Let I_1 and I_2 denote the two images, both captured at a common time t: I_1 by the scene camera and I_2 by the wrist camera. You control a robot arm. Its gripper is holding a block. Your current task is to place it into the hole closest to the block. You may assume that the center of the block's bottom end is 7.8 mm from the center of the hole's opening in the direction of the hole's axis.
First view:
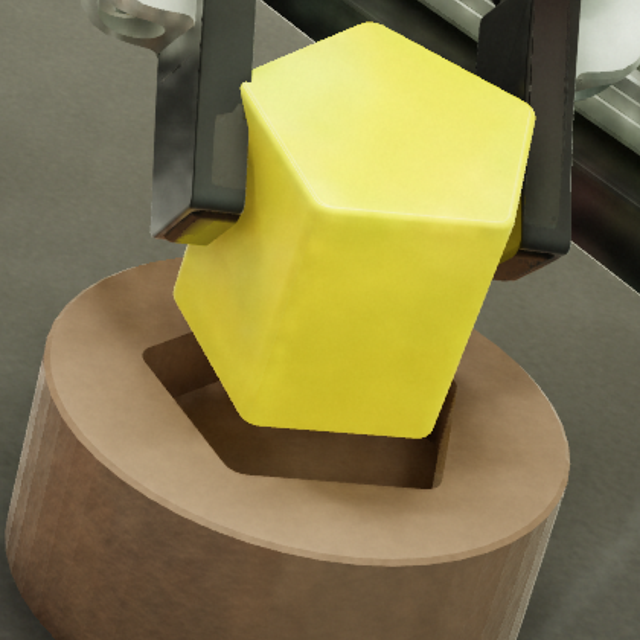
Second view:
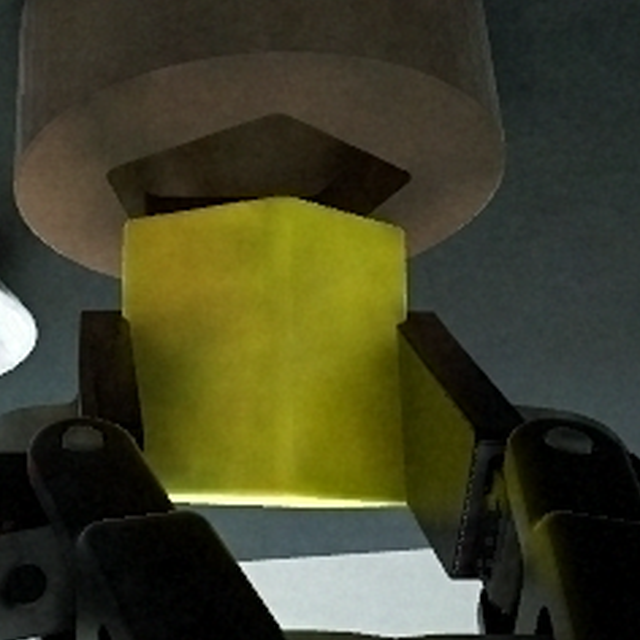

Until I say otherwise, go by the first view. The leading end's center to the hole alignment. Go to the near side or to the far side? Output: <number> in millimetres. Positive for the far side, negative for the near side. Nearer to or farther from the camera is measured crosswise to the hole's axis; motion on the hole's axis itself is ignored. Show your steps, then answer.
The first view: leading end at (320, 340), hole at (309, 397)
The second view: leading end at (256, 235), hole at (251, 198)
Let g be the gap along the axis, d the offset away from the first view's camera, and s the offset to the right in the first view
s ≈ -0.7 mm
In the first view it looks 7.9 mm out along the axis: 0.85 g + 0.53 d = 7.9
In the second view it looks 5.7 mm out along the axis: 0.88 g - 0.42 d + 0.23 s = 5.7
Solving: g = 7.8 mm, d = 2.4 mm
Final answer: -2.4
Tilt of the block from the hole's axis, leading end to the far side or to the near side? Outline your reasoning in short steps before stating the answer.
Leading end at (320, 340)
30 mm back along its center line: (376, 179)
If it were straight, that would be at (371, 151)
The difference has a component of 21.3 px to the near side
At about 3.54 px/mm, that's 21.3 / 3.54 = 6.0 mm
Its rear end leans asin(6.0 / 30) = 12° that way, so its leading end points to the far side
Final answer: far side
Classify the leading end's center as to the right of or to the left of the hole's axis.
left
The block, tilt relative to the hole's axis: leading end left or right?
left
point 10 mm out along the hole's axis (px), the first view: (326, 336)
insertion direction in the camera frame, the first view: [-0.21, 0.85, 0.49]
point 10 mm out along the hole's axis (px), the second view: (254, 255)
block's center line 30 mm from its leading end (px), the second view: (257, 435)
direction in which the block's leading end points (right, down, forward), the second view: [0.04, -0.98, 0.20]
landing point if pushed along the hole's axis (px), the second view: (254, 190)
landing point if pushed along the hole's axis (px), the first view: (307, 387)
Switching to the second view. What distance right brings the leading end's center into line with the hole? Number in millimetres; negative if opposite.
-0.5
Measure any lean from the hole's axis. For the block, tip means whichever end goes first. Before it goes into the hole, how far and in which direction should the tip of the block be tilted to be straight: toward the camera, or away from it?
12° away from the camera
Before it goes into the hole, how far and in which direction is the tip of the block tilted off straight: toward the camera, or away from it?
12° toward the camera
